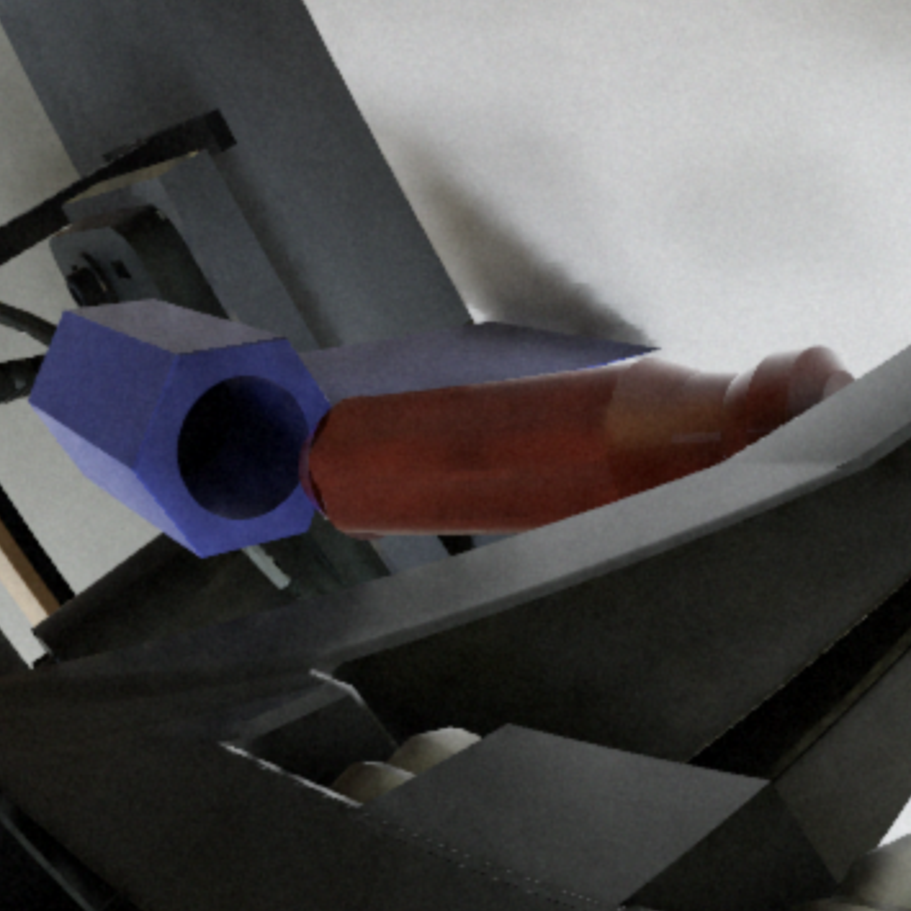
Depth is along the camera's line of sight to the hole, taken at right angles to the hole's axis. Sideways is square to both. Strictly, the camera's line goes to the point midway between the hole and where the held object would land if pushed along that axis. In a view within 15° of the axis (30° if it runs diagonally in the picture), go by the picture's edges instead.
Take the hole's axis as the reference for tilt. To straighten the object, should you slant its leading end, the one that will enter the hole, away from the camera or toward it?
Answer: away
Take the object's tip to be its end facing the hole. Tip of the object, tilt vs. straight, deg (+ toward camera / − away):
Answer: 2.7°
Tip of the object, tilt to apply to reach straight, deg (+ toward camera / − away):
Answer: -2.7°
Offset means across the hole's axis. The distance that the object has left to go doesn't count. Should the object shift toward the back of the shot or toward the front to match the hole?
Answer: Toward the front
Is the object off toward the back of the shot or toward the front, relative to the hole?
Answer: Toward the back
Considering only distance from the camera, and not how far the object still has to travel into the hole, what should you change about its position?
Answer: Move it closer to the camera
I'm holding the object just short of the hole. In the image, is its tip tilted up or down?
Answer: Down
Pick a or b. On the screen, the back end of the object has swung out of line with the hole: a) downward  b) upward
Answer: b
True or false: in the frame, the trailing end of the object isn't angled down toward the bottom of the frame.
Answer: True
